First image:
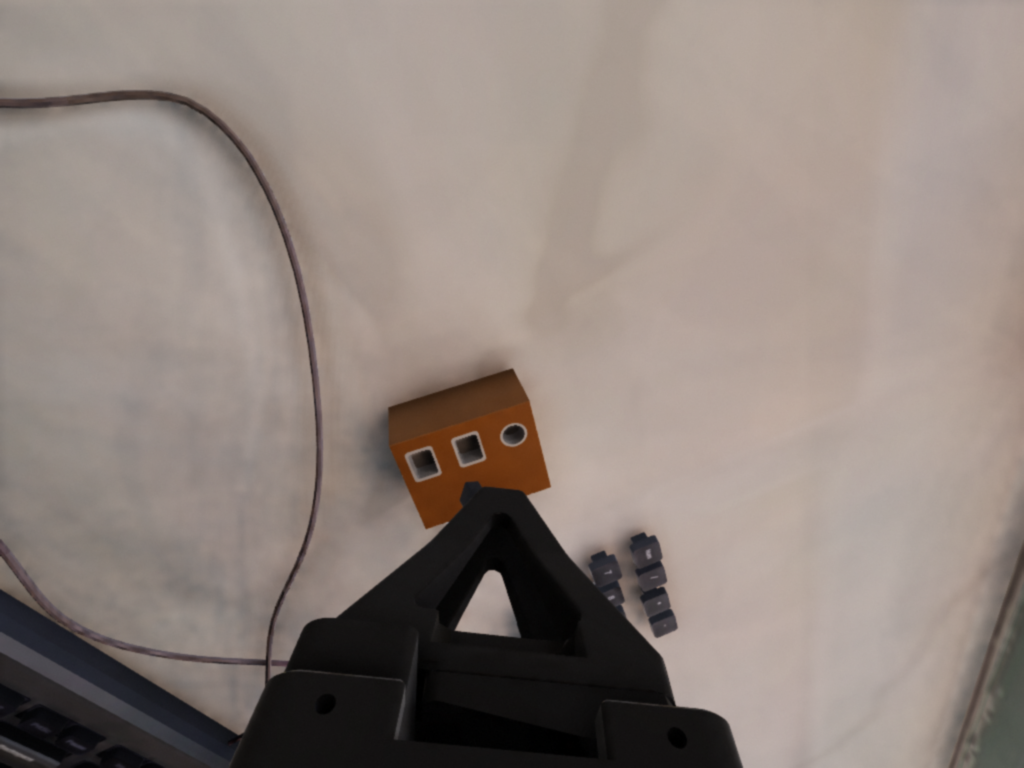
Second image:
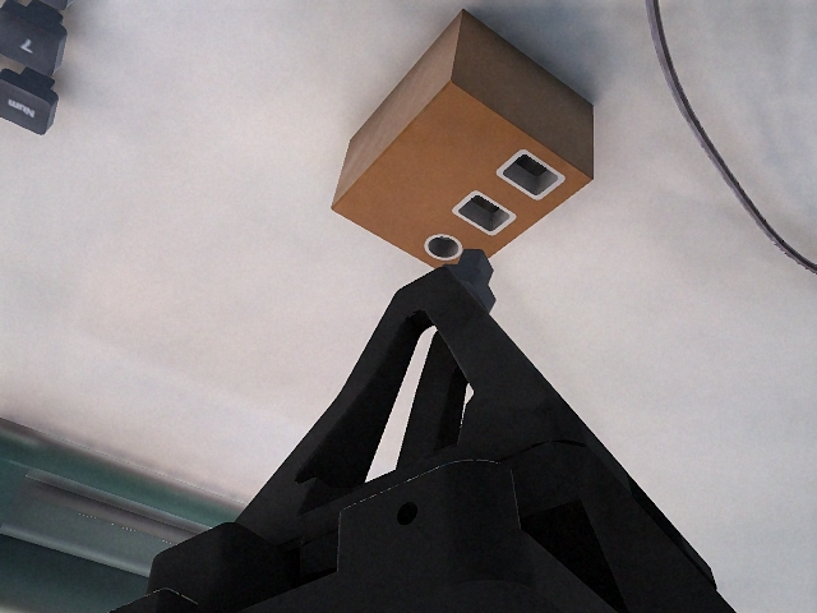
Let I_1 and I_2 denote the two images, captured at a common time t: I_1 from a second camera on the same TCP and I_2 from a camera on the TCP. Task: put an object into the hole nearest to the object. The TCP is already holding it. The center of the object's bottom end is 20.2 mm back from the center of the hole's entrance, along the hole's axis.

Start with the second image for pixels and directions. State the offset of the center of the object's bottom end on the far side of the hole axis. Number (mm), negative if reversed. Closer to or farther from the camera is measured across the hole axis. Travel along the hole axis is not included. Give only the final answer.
-5
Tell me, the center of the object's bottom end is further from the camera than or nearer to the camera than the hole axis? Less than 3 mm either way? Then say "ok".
nearer
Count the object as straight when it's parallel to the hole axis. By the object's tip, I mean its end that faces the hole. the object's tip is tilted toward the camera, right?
yes
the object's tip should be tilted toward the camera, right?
no
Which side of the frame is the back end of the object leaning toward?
Left
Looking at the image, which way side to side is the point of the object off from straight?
Right
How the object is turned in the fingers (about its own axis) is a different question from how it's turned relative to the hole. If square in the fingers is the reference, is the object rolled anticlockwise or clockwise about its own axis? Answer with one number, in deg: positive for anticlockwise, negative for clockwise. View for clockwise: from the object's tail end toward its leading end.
-12
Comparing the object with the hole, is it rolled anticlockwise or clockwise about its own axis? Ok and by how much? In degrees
31° clockwise
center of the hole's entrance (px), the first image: (468, 449)
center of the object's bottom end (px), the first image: (469, 491)
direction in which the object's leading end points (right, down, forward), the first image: [-0.45, -0.48, 0.76]
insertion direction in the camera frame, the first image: [-0.22, -0.45, 0.86]
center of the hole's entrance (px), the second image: (484, 213)
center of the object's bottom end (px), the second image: (478, 260)
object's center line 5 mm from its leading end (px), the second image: (471, 276)
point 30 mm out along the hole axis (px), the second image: (473, 303)
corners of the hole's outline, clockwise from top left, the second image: (456, 211), (476, 193), (512, 216), (490, 232)
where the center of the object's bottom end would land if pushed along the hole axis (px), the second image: (485, 201)
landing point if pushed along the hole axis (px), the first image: (461, 457)
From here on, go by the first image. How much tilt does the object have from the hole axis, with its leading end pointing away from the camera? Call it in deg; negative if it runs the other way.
-6
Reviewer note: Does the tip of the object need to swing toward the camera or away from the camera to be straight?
The tip needs to swing 6° away from the camera.
